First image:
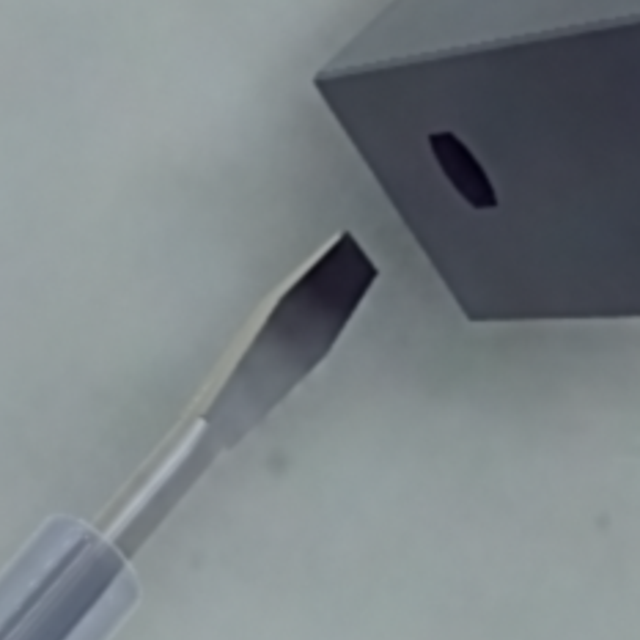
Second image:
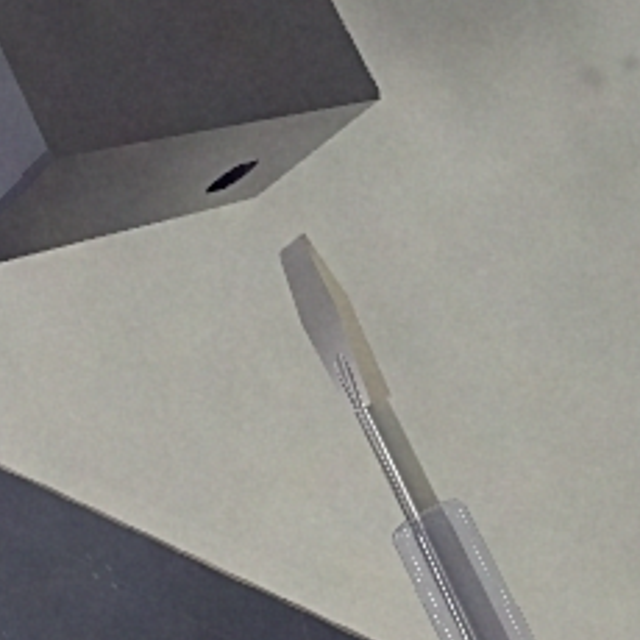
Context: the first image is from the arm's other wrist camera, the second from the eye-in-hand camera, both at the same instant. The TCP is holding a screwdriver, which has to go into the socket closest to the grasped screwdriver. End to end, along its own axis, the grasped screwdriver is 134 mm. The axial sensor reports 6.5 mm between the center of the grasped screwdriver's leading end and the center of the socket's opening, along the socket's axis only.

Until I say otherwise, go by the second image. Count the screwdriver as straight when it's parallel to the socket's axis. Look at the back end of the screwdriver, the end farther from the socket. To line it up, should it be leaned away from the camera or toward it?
Away
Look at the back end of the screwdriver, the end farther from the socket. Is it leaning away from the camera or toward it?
Toward it
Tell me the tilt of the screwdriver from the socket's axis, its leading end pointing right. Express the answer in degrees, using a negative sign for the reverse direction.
0
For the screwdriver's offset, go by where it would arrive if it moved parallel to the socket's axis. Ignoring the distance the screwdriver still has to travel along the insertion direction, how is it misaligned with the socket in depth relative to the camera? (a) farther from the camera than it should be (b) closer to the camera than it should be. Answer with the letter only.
a
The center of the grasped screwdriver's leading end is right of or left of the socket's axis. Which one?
Right
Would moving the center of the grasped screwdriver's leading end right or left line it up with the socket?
Left
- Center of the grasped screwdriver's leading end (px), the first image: (359, 251)
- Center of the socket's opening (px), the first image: (463, 170)
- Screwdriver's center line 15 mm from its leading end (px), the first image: (192, 446)
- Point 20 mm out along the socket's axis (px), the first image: (216, 414)
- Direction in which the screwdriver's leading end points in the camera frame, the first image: [0.60, -0.72, 0.35]
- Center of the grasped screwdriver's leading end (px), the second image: (291, 243)
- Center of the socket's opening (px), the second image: (231, 177)
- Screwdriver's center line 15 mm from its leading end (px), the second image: (377, 417)
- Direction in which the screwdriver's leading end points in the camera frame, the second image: [-0.44, -0.86, 0.26]
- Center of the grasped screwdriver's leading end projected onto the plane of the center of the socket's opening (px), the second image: (255, 171)
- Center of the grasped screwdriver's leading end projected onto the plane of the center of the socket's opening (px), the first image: (436, 176)
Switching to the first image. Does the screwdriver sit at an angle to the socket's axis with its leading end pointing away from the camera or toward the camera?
Away
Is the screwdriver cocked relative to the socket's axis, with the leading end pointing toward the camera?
No
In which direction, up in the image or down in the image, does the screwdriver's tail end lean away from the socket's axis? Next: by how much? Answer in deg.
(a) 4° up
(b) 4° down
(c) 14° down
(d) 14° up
b
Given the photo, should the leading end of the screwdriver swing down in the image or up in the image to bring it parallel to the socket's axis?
Down
